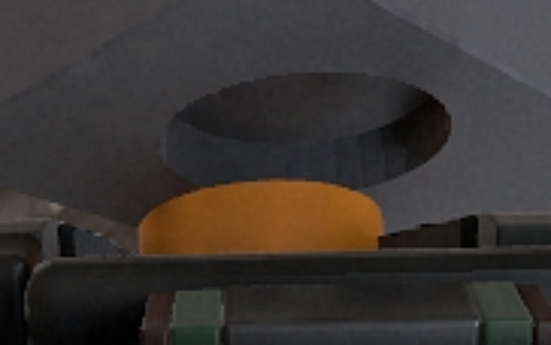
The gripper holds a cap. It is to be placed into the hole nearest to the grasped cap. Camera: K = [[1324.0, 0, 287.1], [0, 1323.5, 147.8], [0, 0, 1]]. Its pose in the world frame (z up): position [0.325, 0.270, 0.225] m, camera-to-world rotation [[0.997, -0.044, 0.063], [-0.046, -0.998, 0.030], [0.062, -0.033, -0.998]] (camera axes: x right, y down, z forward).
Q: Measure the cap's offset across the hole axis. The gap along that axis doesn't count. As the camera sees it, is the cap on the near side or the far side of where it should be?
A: the far side
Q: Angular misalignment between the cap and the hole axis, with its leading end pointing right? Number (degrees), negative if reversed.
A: 0
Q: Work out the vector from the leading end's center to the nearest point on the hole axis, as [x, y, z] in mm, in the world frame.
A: [5.7, 6.4, 14.9]
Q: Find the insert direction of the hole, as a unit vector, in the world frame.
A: [0.00, 0.92, -0.39]
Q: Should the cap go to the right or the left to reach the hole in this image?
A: The right
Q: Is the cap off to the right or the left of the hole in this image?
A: The left
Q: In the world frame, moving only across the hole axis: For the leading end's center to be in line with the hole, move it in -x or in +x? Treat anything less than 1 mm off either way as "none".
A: +x
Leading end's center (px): [260, 227]
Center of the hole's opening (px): [305, 141]
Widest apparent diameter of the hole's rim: 293 px
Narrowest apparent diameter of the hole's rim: 125 px
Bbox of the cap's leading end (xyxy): [139, 180, 381, 267]
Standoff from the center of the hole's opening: 5 mm
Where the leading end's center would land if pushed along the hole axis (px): [258, 193]
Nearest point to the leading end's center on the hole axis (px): [308, 177]
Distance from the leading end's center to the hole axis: 17 mm
